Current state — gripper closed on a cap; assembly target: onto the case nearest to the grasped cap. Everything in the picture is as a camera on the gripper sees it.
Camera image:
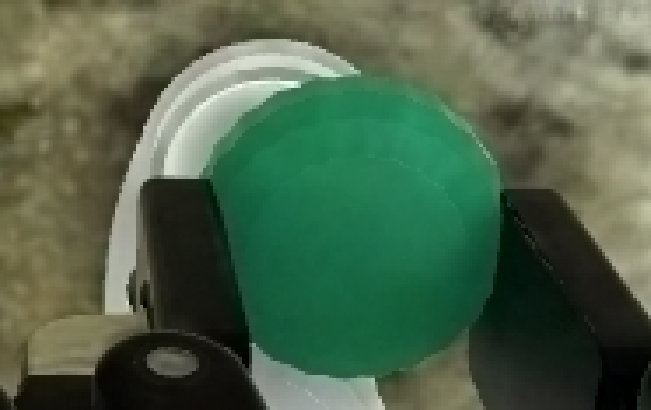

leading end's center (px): (344, 217)
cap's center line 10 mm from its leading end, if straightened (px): (351, 246)

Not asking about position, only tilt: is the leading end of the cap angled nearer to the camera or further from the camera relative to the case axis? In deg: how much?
7° nearer
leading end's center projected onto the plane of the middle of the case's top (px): (337, 191)
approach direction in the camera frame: [0.14, -0.26, 0.96]
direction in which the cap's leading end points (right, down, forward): [0.10, -0.36, 0.93]

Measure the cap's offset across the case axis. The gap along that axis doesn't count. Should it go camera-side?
Yes.

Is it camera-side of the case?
No.
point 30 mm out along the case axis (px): (279, 270)
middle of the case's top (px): (270, 184)
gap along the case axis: 10.2 mm
